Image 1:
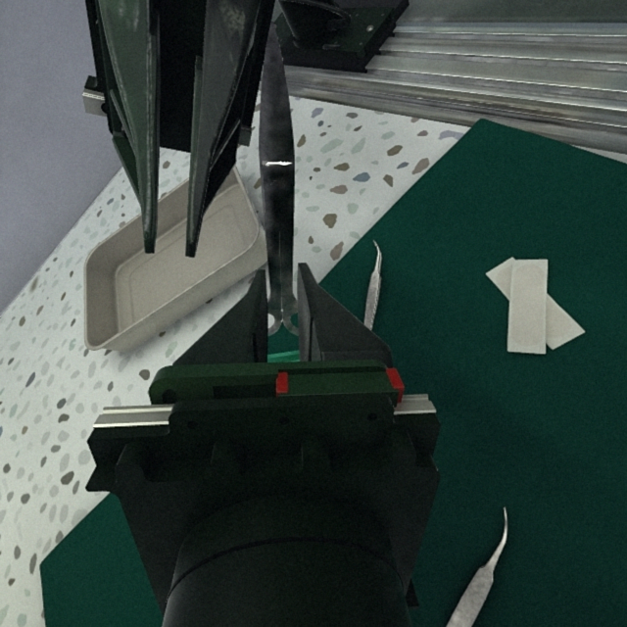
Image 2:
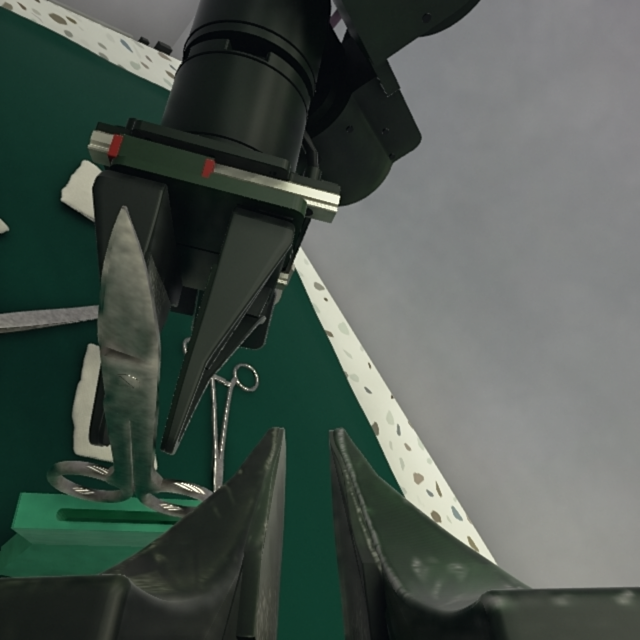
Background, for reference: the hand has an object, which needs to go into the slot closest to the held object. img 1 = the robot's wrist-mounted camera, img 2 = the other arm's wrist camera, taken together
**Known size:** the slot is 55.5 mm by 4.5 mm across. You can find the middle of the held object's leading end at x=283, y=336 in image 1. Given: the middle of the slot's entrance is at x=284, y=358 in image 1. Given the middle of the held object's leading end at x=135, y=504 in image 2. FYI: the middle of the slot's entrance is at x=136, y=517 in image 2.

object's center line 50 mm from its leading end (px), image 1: x=280, y=269
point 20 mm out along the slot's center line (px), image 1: x=283, y=336
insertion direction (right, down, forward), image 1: [-0.02, 0.73, 0.69]
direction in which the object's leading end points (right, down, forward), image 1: [-0.04, 0.66, 0.75]
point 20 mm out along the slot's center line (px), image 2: x=134, y=506
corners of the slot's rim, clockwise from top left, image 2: x=57, y=507, x=212, y=513, x=211, y=526, x=54, y=521
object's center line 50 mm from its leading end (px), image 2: x=133, y=448
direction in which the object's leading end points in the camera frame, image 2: [-0.26, 0.57, 0.78]
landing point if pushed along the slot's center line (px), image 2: x=137, y=515
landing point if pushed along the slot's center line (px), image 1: x=284, y=359
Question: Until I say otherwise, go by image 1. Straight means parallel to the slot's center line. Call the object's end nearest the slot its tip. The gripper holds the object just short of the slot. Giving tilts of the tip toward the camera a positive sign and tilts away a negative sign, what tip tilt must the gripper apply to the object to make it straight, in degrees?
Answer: +6°
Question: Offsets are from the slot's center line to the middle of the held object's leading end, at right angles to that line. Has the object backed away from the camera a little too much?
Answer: No
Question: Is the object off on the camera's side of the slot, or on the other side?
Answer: the camera's side
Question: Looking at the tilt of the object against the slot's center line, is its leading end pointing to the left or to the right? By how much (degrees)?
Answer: left, 1°
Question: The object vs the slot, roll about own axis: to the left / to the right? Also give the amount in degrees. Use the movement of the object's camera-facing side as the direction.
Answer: left, 8°
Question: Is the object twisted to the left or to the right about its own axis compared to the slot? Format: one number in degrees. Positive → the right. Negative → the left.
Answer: -8
